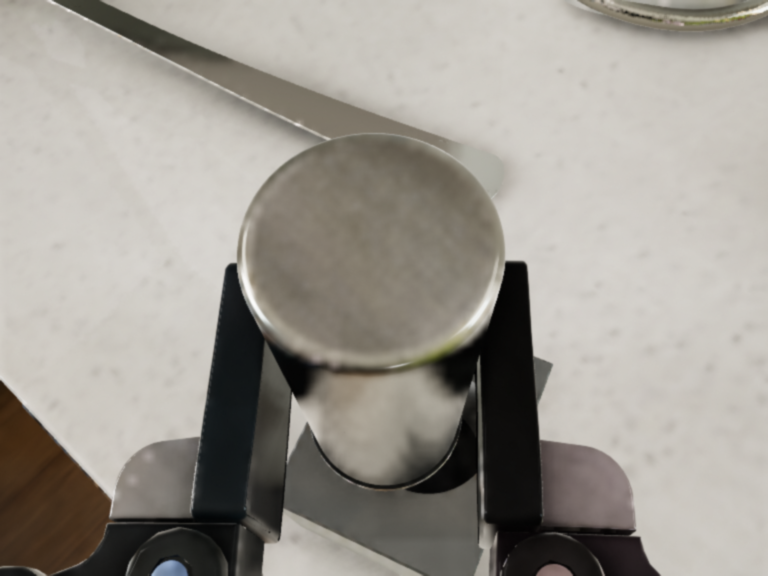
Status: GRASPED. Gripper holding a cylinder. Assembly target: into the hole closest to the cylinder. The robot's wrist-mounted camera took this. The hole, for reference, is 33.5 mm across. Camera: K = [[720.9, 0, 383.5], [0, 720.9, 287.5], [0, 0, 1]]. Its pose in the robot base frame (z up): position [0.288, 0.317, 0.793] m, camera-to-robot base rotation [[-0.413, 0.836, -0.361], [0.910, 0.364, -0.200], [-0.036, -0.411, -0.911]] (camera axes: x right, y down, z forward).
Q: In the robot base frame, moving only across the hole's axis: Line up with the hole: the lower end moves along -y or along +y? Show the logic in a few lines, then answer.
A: Move right ≈ 9.6 mm, along [-0.41, 0.91, 0.00]
Move toward the bottom of the picture ≈ -3.9 mm, along [0.91, 0.41, 0.00]
y: 9.6 × 0.91 + -3.9 × 0.41 = 7.1 mm
Answer: +y
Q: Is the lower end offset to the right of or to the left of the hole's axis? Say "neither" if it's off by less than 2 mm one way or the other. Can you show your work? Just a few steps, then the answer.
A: Lower end at (385, 414), hole at (427, 425)
Gap along the axis ≈ 27.1 mm
Pushed straight in, it lands at (389, 441)
Its miss has a component of 38.0 px left
Scale that way ≈ 3.96 px/mm
Offset = 38.0 / 3.96 = 9.6 mm
Answer: Left
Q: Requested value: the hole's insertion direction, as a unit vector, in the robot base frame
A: [0.00, 0.00, -1.00]
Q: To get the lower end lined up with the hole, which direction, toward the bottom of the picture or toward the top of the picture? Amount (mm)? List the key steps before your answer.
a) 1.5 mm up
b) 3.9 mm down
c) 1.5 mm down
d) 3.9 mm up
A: Lower end at (385, 414), hole at (427, 425)
Gap along the axis ≈ 27.1 mm
Pushed straight in, it lands at (389, 441)
Its miss has a component of 15.2 px toward the bottom of the picture
Scale that way ≈ 3.93 px/mm
Offset = 15.2 / 3.93 = 3.9 mm
Answer: d
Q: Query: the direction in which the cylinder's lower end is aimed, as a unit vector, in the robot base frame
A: [0.00, -0.01, -1.00]
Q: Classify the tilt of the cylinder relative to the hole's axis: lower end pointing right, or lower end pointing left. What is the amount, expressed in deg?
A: Left, 1°
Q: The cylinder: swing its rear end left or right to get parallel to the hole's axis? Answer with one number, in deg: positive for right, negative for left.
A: -1
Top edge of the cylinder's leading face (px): (385, 343)
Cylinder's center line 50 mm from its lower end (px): (378, 335)
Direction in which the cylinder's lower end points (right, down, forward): [0.02, 0.41, 0.91]
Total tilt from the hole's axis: 1°
